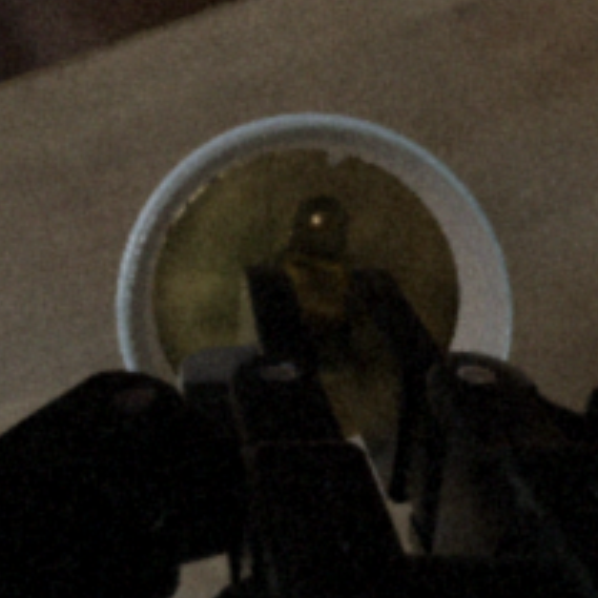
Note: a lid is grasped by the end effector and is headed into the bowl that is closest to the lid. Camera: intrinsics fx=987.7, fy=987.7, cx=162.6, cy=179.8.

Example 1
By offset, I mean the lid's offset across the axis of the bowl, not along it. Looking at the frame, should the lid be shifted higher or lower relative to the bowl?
Lower
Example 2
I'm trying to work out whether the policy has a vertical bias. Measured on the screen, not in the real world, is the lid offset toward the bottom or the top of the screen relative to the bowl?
Top
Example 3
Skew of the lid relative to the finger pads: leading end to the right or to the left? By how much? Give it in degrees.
right, 6°
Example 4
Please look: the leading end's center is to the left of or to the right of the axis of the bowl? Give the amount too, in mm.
left, 4 mm
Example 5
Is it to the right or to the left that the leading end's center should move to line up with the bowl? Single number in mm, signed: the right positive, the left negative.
+4
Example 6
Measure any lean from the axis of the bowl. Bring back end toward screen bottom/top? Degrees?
Toward screen top, 12°
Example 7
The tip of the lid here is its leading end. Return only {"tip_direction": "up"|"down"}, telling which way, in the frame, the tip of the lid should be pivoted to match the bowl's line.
{"tip_direction": "down"}
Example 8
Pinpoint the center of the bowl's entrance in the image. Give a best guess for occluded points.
(315, 313)
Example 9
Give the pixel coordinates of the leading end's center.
(303, 298)
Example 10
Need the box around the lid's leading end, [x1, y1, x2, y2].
[152, 148, 457, 440]
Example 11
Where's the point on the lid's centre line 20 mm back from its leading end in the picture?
(310, 328)
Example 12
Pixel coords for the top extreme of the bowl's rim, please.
(313, 127)
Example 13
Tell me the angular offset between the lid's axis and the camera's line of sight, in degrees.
16°
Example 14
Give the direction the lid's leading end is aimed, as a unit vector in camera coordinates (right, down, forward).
[0.08, -0.15, 0.99]
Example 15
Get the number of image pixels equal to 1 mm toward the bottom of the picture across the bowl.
4.5
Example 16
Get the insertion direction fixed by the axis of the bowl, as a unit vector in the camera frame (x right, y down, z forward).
[0.09, 0.06, 0.99]
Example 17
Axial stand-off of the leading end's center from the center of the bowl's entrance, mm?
Unclear when looking along the axis: roughly 23 to 46 mm. A side view would help.
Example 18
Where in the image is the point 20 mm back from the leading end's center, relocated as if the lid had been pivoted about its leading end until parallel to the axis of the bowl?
(308, 305)
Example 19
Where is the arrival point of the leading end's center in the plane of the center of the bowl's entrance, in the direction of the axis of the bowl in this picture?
(297, 291)
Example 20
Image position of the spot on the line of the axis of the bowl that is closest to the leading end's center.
(323, 324)
